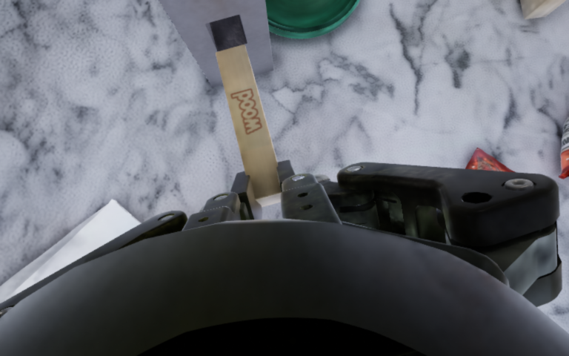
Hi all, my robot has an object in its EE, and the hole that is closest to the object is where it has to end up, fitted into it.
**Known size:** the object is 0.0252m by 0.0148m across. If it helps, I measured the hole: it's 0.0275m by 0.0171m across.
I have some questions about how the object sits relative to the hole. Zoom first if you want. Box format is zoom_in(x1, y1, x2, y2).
zoom_in(90, 0, 370, 280)
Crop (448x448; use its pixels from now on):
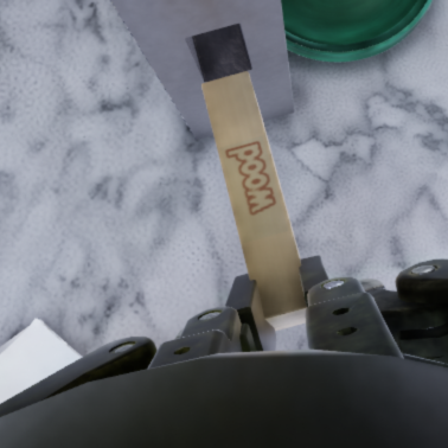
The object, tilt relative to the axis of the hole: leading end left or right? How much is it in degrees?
right, 1 degree
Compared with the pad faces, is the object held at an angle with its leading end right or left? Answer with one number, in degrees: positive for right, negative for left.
-1
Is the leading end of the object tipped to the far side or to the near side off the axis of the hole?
far side
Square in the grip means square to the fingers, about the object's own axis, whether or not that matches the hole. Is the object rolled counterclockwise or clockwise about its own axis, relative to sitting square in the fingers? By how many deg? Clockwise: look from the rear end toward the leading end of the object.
0 degrees
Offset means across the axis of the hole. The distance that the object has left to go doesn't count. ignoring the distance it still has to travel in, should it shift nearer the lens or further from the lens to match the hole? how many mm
nearer the lens, 2.9 mm
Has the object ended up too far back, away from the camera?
Yes
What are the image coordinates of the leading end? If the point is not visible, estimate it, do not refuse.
(232, 99)
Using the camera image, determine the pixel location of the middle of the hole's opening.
(221, 54)
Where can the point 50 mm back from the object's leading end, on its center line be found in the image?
(270, 242)
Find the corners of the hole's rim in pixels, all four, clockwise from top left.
(184, 38), (240, 22), (252, 69), (204, 82)
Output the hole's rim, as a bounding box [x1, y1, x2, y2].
[184, 22, 252, 82]
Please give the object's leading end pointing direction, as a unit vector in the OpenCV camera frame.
[-0.26, -0.94, 0.22]
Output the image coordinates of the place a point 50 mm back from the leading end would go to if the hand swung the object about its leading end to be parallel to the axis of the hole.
(273, 246)
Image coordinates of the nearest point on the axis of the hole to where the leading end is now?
(232, 94)
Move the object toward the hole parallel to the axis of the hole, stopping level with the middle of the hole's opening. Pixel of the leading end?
(221, 59)
